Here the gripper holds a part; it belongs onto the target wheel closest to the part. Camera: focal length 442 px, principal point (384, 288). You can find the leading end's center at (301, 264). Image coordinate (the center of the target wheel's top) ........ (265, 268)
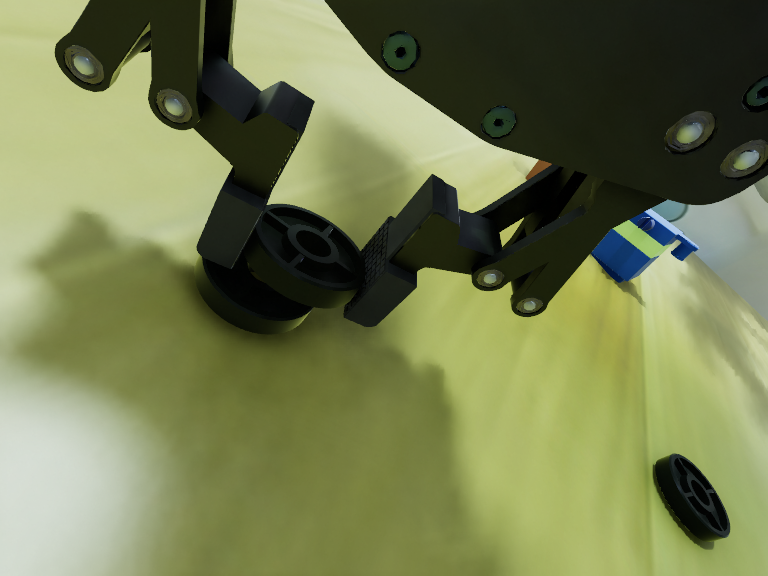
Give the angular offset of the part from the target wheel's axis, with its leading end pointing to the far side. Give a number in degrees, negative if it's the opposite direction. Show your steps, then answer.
Leading end at (301, 264)
10 mm back along its center line: (322, 229)
If it were straight, that would be at (322, 233)
The difference has a component of 3.1 px to the far side
At about 2.75 px/mm, that's 3.1 / 2.75 = 1.1 mm
Its top leans asin(1.1 / 10) = 6° that way, so its leading end points to the near side
Final answer: -6

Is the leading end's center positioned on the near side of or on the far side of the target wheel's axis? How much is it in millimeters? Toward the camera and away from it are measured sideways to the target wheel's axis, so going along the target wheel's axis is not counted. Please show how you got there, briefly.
Leading end at (301, 264), target wheel at (265, 268)
Gap along the axis ≈ 5.3 mm
Pushed straight on, it lands at (290, 278)
Its miss has a component of 5.0 px to the far side
Scale that way ≈ 3.02 px/mm
Offset = 5.0 / 3.02 = 1.7 mm
Final answer: Far side, 1.7 mm

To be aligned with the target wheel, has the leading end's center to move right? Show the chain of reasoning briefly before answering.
Leading end at (301, 264), target wheel at (265, 268)
Gap along the axis ≈ 5.3 mm
Pushed straight on, it lands at (290, 278)
Its miss has a component of 26.1 px right
Scale that way ≈ 4.59 px/mm
Offset = 26.1 / 4.59 = 5.7 mm
Final answer: No

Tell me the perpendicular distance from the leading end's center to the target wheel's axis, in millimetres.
5.9 mm
